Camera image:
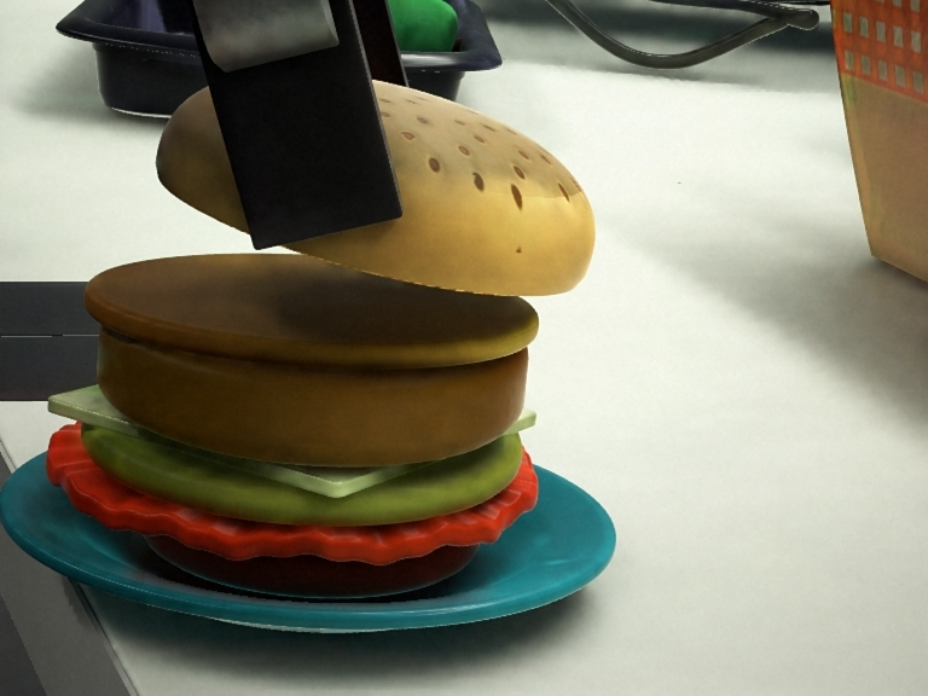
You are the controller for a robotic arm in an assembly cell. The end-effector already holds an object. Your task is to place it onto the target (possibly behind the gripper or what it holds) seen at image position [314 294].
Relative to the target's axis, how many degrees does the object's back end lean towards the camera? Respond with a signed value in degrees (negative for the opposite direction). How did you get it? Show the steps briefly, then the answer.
If it were straight, the object would be seen about 78° from end-on
It's seen about 79° from end-on
Its back end leans 79 - 78 = 1° away from the camera, so its leading end points towards the camera
=> -1
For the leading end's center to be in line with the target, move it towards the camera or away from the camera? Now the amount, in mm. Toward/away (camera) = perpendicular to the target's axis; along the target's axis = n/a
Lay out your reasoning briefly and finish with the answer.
Leading end at (369, 229), target at (314, 294)
Gap along the axis ≈ 11.9 mm
Pushed straight on, it lands at (364, 303)
Its miss has a component of 5.6 px towards the camera
Scale that way ≈ 1.48 px/mm
Offset = 5.6 / 1.48 = 3.8 mm
=> away, 3.8 mm
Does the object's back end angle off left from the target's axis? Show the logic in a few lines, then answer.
Leading end at (369, 229)
20 mm back along its center line: (402, 104)
If it were straight, that would be at (379, 100)
The difference has a component of 23.4 px right
At about 6.57 px/mm, that's 23.4 / 6.57 = 3.6 mm
Its back end leans asin(3.6 / 20) = 10° that way, so its leading end points left
=> no
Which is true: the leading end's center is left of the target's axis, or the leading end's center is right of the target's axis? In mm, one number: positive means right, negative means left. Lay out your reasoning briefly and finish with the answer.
Leading end at (369, 229), target at (314, 294)
Gap along the axis ≈ 11.9 mm
Pushed straight on, it lands at (364, 303)
Its miss has a component of 50.5 px right
Scale that way ≈ 6.41 px/mm
Offset = 50.5 / 6.41 = 7.9 mm
=> +7.9
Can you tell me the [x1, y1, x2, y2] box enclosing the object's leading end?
[154, 163, 578, 302]
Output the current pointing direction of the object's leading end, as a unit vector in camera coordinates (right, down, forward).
[-0.26, 0.94, 0.23]
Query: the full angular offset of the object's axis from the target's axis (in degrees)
10°
